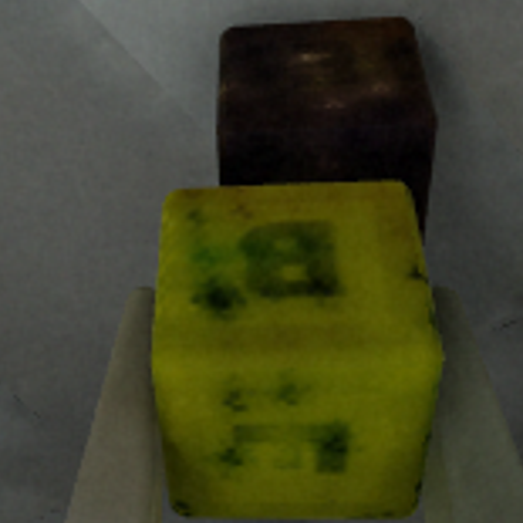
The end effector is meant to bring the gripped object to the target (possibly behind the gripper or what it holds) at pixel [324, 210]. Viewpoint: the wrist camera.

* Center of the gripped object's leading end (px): (284, 266)
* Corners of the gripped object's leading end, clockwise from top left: (164, 182), (409, 173), (389, 340), (179, 343)
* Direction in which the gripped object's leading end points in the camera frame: [0.08, -0.71, 0.70]
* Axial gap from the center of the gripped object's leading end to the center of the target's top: 19 mm
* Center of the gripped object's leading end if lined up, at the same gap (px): (331, 283)
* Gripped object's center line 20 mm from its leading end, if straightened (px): (288, 356)
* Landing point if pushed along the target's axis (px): (280, 193)
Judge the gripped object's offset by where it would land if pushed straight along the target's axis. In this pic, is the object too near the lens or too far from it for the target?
Too near
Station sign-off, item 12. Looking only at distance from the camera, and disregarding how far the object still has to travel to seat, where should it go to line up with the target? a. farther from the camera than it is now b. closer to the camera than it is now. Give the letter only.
a
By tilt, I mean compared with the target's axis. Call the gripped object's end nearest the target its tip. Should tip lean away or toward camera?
away
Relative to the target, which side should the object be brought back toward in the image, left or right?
Right
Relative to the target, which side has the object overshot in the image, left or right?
Left
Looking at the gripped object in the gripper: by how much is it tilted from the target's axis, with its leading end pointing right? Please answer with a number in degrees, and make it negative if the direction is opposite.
0
